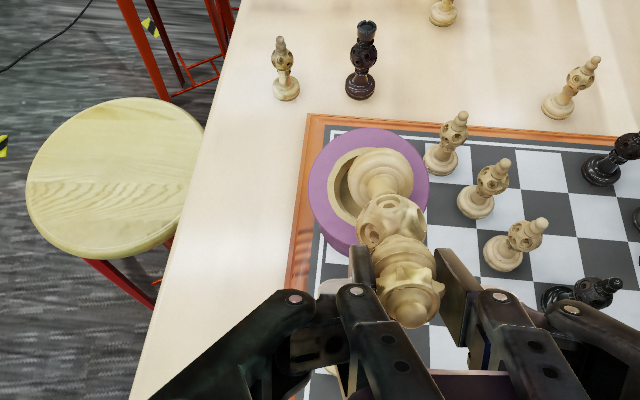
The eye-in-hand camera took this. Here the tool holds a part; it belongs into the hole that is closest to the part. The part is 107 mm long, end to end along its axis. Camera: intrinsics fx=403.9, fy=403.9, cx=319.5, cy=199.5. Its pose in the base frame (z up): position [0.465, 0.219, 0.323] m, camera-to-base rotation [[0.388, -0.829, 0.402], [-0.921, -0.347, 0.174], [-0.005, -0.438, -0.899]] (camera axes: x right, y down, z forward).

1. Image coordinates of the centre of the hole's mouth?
(366, 187)
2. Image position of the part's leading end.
(379, 177)
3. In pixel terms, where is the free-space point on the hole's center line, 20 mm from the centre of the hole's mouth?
(364, 184)
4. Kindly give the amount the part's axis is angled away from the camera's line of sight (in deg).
27
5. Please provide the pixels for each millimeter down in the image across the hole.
1.6
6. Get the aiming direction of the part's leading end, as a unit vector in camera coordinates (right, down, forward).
[0.00, -0.49, 0.87]
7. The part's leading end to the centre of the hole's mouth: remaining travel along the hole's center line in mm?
Can't tell exactly when looking along the axis: about 2 to 28 mm. A look from the side would help.
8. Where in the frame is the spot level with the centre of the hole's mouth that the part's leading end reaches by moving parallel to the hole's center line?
(381, 181)
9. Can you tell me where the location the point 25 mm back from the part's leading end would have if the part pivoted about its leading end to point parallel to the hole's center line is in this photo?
(377, 172)
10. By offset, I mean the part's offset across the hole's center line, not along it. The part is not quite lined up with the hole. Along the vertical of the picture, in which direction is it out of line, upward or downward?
Upward
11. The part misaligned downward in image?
No
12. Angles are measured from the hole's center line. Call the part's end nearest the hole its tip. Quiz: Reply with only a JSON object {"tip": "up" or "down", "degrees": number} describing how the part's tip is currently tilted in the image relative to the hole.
{"tip": "up", "degrees": 32}
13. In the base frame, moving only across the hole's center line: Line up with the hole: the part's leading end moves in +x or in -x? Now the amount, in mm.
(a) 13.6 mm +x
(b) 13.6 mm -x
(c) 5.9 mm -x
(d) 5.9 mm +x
c
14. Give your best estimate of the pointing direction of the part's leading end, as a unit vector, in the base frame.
[0.75, 0.32, -0.57]
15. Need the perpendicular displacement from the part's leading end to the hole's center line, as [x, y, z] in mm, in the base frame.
[-5.9, 6.8, -2.9]
